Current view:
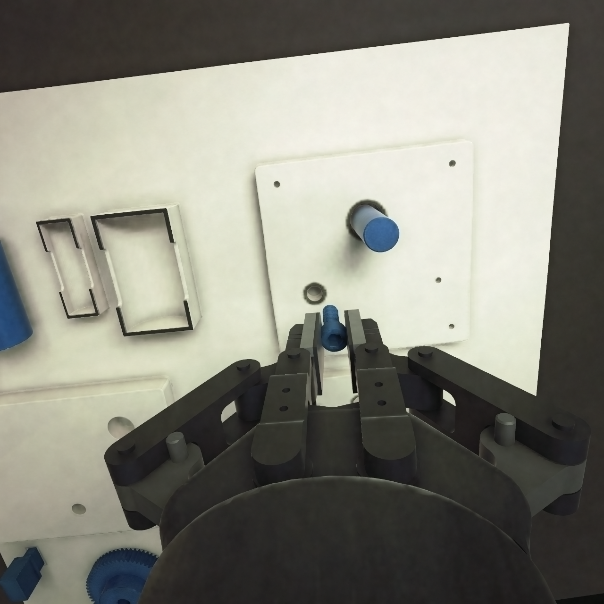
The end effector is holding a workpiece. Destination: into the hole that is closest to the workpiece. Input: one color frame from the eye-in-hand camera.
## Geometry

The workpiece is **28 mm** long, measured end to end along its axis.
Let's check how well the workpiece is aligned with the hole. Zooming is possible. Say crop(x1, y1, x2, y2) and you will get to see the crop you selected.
crop(290, 250, 390, 350)
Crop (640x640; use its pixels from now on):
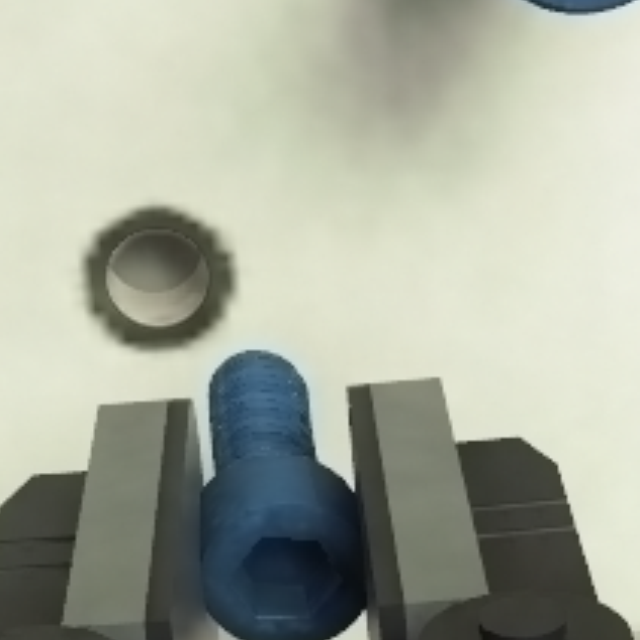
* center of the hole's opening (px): (157, 280)
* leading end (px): (257, 393)
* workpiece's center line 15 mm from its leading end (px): (272, 488)
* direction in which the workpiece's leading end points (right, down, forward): [-0.01, -0.45, 0.89]
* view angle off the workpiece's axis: 29°
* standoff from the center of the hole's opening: 23 mm
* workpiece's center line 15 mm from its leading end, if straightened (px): (273, 465)
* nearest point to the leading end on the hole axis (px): (170, 373)
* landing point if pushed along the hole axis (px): (236, 298)
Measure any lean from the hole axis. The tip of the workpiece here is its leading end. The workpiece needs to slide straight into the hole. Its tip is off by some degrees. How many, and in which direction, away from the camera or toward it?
7 degrees, toward the camera.
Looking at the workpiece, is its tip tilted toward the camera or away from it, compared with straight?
toward
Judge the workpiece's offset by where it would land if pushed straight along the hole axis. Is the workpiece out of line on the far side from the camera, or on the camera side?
On the far side from the camera, 3 mm.
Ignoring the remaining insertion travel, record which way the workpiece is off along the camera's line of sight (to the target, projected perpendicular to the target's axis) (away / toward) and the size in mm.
Away, 3 mm
